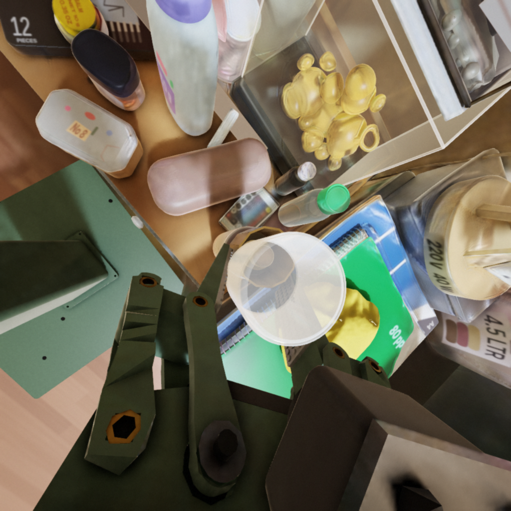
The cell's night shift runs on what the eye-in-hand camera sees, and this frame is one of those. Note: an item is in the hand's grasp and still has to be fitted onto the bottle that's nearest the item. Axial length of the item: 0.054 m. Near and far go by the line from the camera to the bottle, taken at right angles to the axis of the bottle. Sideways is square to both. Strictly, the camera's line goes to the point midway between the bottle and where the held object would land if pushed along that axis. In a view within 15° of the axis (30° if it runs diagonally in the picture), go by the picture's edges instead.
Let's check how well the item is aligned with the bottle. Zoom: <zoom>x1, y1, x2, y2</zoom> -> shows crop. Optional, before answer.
<zoom>140, 180, 340, 380</zoom>
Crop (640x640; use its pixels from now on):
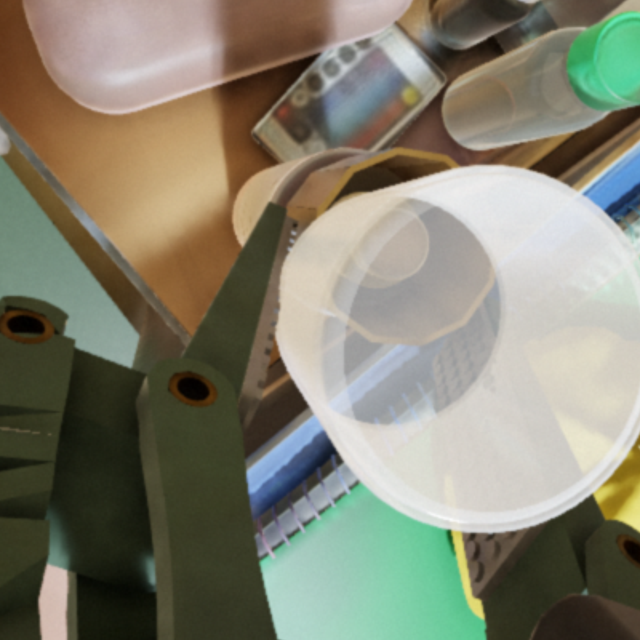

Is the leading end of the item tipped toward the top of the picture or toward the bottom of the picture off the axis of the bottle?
Down

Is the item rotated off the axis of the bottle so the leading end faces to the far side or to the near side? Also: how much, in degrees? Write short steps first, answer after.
If it were straight, the item would be seen about 20° from end-on
It's seen about 15° from end-on
Its rear end leans 20 - 15 = 5° to the near side, so its leading end points to the far side
Final answer: 5° to the far side

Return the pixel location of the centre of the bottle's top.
(409,248)

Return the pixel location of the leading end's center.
(393,310)

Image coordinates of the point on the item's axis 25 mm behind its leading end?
(431,324)

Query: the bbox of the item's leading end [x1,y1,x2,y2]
[273, 191, 505, 430]

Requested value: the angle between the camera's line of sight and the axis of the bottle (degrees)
19

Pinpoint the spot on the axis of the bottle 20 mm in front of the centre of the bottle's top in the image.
(445,257)

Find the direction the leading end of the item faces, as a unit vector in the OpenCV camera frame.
[-0.21, 0.00, 0.98]

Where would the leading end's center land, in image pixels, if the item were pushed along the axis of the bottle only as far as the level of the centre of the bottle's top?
(387,306)

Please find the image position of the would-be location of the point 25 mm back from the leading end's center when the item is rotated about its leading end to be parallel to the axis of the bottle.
(438,335)
